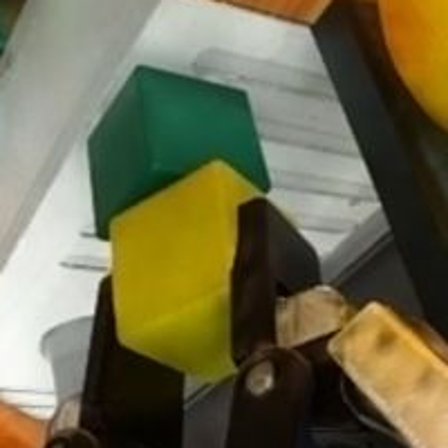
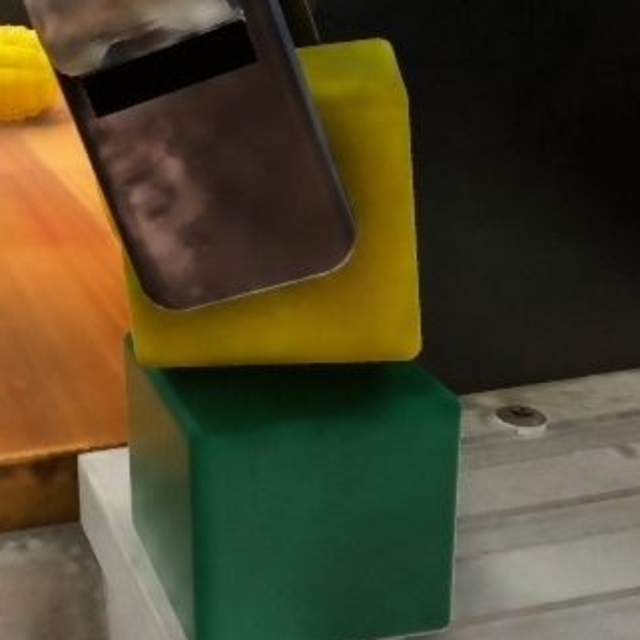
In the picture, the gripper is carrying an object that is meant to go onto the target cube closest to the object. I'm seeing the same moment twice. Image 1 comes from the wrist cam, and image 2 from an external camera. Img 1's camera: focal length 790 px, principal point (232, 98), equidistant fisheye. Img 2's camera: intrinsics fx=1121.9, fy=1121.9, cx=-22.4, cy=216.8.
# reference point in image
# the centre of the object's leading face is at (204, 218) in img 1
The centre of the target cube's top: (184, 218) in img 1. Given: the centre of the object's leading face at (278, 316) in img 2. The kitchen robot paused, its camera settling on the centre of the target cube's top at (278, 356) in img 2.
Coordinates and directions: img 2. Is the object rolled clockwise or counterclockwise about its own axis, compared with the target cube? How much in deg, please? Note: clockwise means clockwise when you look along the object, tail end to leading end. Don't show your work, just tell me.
Clockwise, 24°
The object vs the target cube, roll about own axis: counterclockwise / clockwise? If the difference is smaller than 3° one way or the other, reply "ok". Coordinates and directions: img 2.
Clockwise
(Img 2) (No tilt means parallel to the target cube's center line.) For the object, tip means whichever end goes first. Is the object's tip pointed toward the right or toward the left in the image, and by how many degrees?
Toward the right, 6°
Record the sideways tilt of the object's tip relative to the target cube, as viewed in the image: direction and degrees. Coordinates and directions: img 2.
Right, 6°
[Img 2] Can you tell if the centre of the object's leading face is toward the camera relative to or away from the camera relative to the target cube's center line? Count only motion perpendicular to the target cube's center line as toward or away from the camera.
Away
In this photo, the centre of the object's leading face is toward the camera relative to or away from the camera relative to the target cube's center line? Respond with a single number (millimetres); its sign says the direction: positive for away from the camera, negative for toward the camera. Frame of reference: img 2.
5.0
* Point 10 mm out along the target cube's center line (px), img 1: (192, 258)
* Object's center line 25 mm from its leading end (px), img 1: (219, 322)
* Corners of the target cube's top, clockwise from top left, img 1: (154, 168), (276, 189), (208, 257), (95, 244)
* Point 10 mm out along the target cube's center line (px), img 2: (279, 274)
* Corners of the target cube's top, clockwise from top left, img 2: (121, 322), (344, 297), (469, 398), (194, 431)
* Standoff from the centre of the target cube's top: 2.9 mm
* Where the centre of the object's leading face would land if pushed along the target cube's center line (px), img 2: (278, 338)
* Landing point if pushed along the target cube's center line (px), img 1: (202, 207)
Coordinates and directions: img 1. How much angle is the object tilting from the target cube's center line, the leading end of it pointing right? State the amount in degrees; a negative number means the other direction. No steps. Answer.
4
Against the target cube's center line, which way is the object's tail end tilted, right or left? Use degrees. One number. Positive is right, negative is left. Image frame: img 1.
-4
